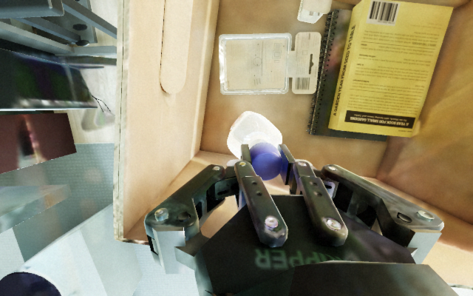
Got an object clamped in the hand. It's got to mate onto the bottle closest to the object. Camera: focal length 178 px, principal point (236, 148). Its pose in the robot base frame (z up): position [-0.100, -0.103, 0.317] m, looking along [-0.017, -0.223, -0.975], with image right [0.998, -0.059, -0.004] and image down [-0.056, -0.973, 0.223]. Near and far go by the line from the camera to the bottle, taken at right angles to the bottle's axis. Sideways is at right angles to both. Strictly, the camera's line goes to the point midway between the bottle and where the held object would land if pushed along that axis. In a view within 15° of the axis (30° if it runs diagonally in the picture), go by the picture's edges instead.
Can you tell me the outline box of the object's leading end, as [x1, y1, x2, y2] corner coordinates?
[247, 141, 277, 169]
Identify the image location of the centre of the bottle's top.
(259, 149)
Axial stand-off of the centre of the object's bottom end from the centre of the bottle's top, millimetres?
Hard to tell from this far: probably 16 to 36 mm. A closer look would help.
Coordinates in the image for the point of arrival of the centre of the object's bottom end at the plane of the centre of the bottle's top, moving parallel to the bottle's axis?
(260, 151)
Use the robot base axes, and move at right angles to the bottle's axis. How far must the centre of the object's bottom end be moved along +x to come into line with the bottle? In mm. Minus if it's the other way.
-0.8
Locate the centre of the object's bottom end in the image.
(262, 155)
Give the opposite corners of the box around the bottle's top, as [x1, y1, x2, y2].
[248, 139, 270, 160]
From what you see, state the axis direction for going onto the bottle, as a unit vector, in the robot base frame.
[0.00, 0.00, -1.00]
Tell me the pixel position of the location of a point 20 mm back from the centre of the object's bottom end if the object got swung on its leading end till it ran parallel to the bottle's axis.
(265, 162)
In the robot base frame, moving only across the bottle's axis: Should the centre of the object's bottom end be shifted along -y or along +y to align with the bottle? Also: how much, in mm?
+y, 1.5 mm
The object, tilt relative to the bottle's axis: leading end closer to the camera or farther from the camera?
closer
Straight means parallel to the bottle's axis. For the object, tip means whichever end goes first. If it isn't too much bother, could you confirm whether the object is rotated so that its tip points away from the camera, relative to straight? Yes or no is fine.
No
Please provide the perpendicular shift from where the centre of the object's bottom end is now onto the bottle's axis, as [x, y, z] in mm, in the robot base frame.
[-0.8, 1.5, 0.0]
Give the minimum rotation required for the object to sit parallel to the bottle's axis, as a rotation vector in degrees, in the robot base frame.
[-10, 0, 0]
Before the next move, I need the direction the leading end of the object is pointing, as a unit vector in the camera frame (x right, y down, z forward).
[-0.01, -0.38, 0.92]
